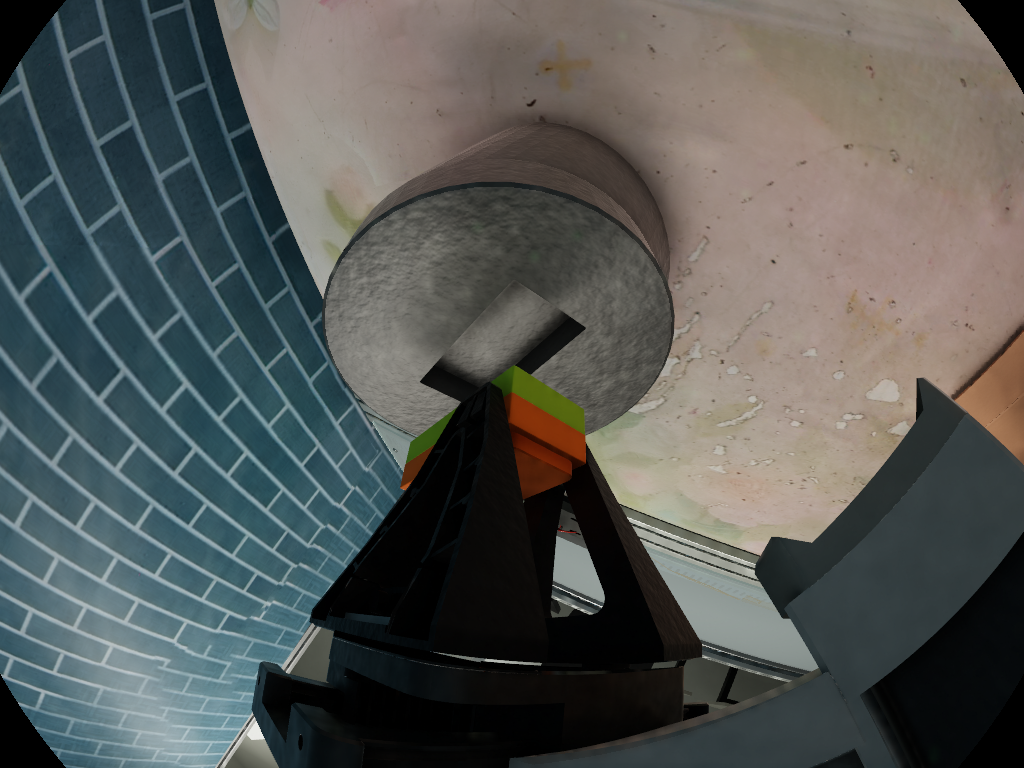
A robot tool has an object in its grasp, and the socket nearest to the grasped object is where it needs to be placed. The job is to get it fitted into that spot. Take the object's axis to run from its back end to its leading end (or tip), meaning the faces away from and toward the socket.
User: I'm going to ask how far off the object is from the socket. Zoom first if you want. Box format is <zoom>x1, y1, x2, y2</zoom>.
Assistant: <zoom>320, 200, 690, 570</zoom>
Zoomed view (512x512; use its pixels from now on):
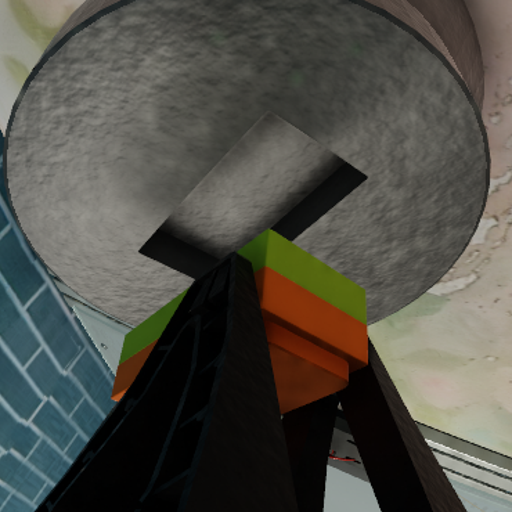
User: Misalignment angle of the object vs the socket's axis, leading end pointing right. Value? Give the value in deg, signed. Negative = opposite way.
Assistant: 4
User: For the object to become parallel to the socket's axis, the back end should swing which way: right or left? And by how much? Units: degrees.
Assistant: Right, 4 deg
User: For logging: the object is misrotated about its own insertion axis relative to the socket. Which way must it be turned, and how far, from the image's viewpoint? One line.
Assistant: counterclockwise 2 degrees
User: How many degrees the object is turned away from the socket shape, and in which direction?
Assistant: 2° clockwise
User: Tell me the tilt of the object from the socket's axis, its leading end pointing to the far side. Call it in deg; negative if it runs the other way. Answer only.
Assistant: -2
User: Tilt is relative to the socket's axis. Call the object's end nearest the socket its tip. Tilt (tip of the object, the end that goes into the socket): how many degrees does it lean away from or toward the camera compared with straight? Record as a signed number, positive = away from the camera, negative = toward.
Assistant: -2°
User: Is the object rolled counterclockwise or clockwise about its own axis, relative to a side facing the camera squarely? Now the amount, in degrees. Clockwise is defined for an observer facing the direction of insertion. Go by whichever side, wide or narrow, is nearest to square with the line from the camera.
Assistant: Clockwise, 34 deg
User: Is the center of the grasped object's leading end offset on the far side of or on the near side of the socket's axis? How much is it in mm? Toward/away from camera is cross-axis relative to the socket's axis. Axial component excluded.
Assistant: Near side, 0.1 mm
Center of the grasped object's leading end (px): (233, 316)
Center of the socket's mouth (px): (244, 216)
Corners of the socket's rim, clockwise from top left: (268, 109), (369, 177), (227, 294), (137, 251)
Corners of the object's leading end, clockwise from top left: (124, 335), (268, 227), (367, 290), (210, 375)
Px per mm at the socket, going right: 3.4
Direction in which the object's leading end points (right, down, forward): [0.07, -0.76, 0.64]
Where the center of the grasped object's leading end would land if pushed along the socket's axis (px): (238, 216)
